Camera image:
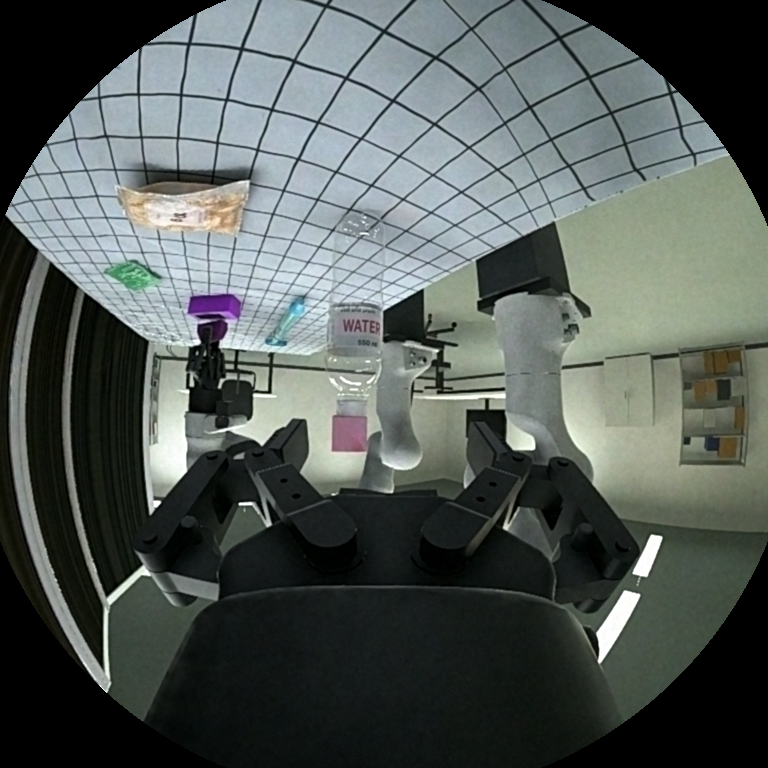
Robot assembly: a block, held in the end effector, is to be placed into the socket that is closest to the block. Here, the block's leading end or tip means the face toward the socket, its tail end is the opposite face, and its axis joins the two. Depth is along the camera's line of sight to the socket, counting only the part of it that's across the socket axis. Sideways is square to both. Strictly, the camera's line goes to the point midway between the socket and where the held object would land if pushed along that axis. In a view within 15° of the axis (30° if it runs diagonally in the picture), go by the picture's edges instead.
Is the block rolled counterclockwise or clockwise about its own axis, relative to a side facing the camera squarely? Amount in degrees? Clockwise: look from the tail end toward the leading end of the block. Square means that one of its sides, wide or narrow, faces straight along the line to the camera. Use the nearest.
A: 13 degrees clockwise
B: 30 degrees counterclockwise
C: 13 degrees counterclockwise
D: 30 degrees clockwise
B
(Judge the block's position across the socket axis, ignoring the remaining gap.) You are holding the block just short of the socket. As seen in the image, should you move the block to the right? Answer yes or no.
No
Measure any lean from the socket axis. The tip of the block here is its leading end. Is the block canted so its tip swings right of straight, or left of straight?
Left
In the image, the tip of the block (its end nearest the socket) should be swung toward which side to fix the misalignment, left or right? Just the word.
right
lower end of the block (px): (212, 323)
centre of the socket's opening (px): (209, 316)
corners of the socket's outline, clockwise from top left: (193, 314), (219, 313), (226, 318), (201, 319)
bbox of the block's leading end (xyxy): [196, 319, 228, 327]
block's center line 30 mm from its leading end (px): (212, 337)
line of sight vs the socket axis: 74 degrees
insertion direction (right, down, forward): [0.02, -1.00, 0.08]
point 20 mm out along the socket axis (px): (208, 325)
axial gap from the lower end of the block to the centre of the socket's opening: 14.3 mm
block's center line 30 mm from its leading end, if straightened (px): (210, 337)
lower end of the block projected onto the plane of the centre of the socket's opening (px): (213, 317)
